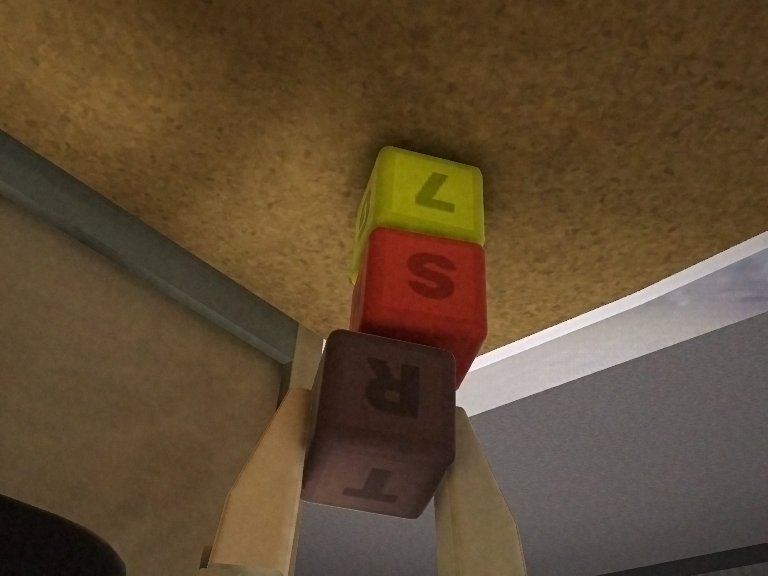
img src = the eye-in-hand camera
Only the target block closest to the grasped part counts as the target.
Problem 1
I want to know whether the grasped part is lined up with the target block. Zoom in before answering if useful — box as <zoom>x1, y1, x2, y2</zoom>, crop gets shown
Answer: <zoom>230, 270, 530, 570</zoom>
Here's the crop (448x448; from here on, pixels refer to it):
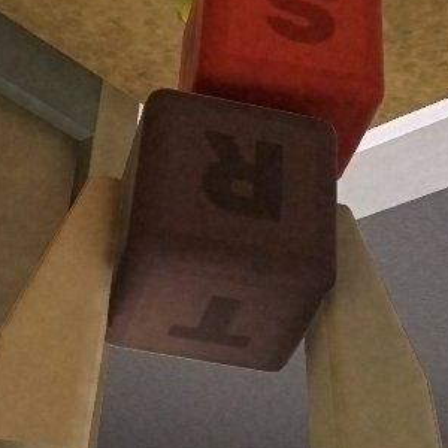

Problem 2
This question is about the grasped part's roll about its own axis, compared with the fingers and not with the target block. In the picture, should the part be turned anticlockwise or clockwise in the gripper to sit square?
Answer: anticlockwise

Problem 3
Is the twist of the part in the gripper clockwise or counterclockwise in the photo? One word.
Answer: clockwise

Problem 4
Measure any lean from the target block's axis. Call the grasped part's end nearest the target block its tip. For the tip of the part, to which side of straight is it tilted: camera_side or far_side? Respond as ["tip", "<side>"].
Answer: ["tip", "far_side"]

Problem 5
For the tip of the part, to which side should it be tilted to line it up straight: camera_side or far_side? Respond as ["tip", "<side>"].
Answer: ["tip", "camera_side"]

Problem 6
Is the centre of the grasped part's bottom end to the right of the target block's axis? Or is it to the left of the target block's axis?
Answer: left

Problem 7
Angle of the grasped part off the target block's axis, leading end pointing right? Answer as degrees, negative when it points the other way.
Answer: 0.5

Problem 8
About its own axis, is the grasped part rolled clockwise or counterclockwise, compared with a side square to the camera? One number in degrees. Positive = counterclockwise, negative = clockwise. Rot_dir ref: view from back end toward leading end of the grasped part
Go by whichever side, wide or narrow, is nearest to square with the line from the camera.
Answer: -10.9

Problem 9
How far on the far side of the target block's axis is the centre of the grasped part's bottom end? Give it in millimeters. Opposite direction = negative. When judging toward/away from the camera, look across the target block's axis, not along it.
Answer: -0.4

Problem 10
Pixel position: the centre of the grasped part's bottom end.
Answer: (224, 152)

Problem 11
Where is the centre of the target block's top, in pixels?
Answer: (273, 136)

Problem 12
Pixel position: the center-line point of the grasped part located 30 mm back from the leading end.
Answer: (213, 297)

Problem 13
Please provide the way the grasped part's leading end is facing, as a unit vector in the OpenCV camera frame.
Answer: [0.06, -0.73, 0.68]

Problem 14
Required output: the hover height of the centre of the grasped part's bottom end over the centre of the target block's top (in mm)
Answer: 4.1 mm

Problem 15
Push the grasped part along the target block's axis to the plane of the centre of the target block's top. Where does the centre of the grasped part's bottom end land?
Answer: (225, 133)

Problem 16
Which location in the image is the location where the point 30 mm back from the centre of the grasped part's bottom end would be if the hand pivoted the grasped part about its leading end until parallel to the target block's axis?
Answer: (214, 304)

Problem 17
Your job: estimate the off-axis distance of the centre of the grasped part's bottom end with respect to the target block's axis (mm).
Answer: 9.0 mm
